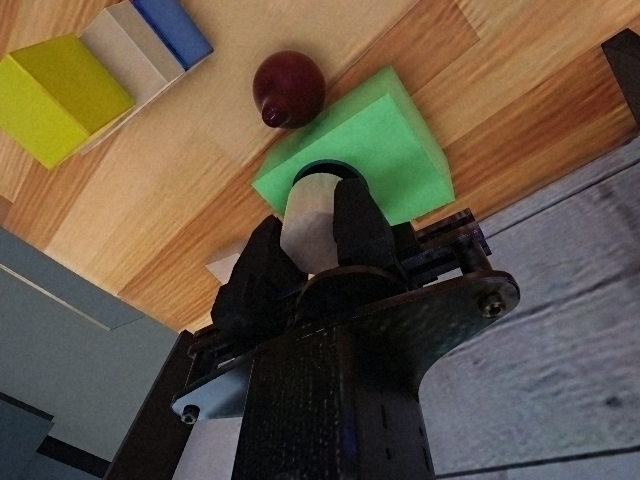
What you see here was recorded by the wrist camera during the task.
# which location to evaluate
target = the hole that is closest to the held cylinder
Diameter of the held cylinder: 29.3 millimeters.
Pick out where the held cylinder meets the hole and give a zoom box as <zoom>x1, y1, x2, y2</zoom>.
<zoom>250, 140, 380, 270</zoom>
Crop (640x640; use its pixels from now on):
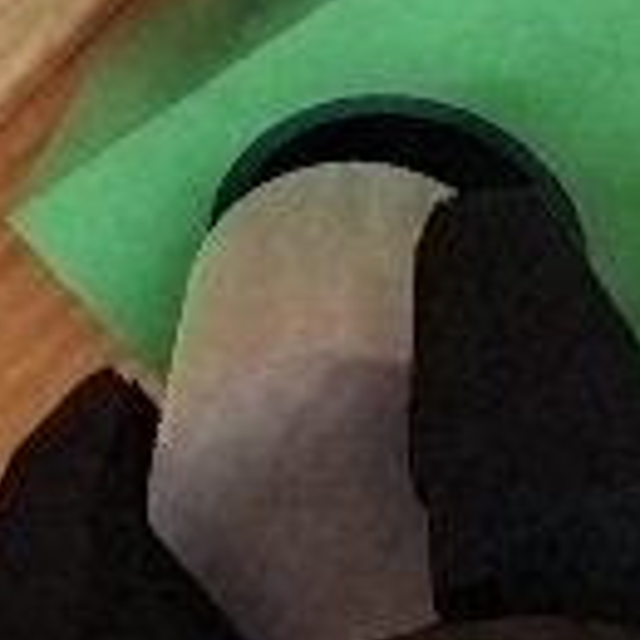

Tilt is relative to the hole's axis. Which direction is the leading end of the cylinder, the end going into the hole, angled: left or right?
left

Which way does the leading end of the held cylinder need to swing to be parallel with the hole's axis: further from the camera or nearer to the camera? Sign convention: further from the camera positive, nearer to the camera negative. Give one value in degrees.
-5

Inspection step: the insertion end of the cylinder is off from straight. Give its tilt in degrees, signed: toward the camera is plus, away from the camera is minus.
-5°

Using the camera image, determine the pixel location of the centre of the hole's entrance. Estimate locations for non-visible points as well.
(395, 268)

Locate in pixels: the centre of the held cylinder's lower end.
(355, 311)

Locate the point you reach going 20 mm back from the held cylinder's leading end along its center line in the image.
(348, 443)

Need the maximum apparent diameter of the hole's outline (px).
344 px

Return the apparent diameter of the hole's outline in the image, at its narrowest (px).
286 px

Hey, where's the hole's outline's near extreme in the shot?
(435, 120)

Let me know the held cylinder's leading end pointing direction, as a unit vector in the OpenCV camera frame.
[0.03, -0.59, 0.80]

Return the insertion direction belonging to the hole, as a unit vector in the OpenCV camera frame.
[0.16, -0.64, 0.75]

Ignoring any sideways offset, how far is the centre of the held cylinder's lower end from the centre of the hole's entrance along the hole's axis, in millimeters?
7.5 mm

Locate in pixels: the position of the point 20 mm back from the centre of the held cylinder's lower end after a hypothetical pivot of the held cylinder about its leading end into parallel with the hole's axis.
(315, 455)

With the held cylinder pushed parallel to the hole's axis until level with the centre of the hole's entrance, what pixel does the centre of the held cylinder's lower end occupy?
(368, 265)
